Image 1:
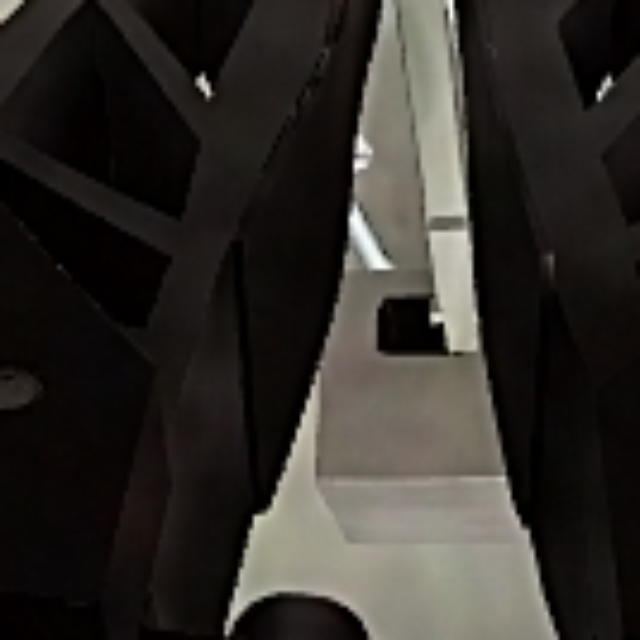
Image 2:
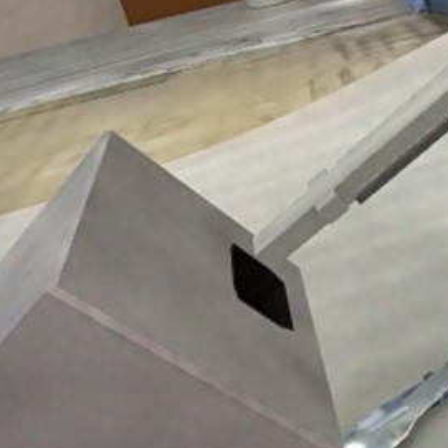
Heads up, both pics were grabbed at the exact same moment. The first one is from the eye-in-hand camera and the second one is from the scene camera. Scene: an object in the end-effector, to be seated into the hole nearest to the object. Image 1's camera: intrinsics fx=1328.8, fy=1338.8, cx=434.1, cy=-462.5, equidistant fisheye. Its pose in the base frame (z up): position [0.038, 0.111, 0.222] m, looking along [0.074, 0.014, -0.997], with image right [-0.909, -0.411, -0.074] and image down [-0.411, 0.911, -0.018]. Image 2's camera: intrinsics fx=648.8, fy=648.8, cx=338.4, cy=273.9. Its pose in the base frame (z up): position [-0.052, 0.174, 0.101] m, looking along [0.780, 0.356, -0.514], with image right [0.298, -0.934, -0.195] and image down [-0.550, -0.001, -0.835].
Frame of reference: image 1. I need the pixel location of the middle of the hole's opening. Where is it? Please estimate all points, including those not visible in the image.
[424, 324]
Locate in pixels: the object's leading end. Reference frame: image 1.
[462, 342]
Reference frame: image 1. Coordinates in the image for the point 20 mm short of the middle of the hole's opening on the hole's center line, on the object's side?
[412, 264]
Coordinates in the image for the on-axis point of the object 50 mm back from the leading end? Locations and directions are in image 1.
[434, 121]
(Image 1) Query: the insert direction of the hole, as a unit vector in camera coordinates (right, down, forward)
[0.07, 0.83, 0.55]
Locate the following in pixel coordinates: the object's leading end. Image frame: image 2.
[262, 253]
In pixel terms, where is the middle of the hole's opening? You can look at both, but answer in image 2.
[261, 286]
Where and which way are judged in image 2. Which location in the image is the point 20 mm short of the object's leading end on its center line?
[404, 133]
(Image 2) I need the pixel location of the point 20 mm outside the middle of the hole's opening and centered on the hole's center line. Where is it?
[375, 170]
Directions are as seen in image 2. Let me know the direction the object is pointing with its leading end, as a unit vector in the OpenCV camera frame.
[-0.76, 0.62, 0.22]
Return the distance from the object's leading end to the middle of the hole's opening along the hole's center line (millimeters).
6 mm
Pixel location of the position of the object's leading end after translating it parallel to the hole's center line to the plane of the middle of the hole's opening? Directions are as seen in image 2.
[229, 287]
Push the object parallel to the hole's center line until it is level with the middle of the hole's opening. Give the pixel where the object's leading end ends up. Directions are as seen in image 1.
[465, 357]
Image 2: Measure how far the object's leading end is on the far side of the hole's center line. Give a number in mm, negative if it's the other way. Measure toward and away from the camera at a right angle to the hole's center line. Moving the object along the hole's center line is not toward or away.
-7
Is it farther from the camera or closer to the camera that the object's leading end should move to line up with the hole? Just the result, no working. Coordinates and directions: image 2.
farther
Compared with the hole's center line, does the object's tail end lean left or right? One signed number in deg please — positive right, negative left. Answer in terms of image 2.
+5
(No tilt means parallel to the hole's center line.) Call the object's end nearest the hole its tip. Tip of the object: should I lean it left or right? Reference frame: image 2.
Right.
